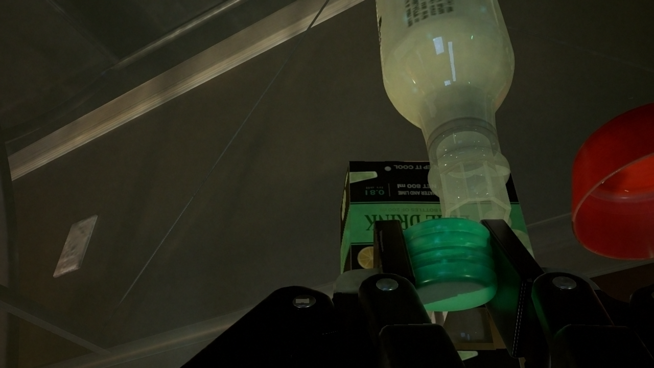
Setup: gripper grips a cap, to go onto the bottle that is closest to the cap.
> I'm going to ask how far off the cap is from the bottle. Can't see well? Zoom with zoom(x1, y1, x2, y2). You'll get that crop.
zoom(310, 110, 560, 360)
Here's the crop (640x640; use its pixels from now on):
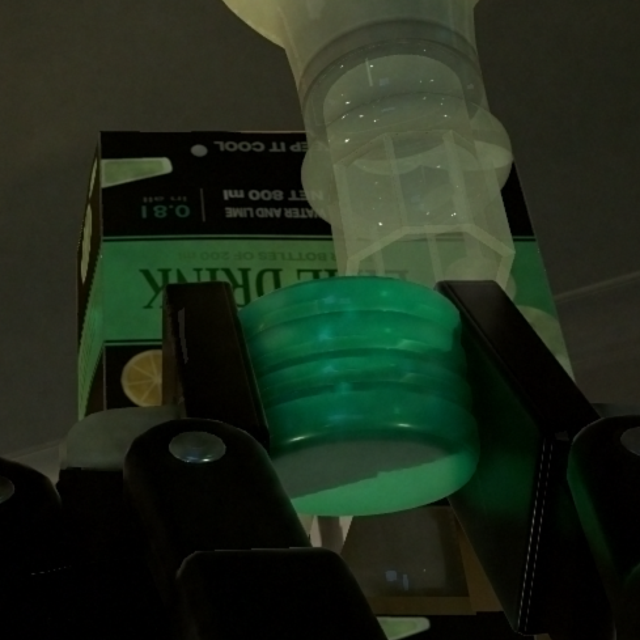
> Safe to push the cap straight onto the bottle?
Not yet. Tilt the cap's back end 2° to the right and 8° toward the viewer, pivoting on its leading end. Move the cap 10.3 mm to the right and 8.1 mm away from the viewer. Then push it straight on.
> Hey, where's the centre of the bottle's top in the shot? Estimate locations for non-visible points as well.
(426, 275)
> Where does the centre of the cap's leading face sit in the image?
(340, 326)
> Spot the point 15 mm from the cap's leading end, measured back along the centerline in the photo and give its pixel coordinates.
(354, 456)
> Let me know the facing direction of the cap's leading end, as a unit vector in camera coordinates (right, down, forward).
[0.01, -0.85, 0.52]
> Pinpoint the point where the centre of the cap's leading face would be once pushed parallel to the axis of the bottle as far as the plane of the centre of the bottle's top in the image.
(328, 249)
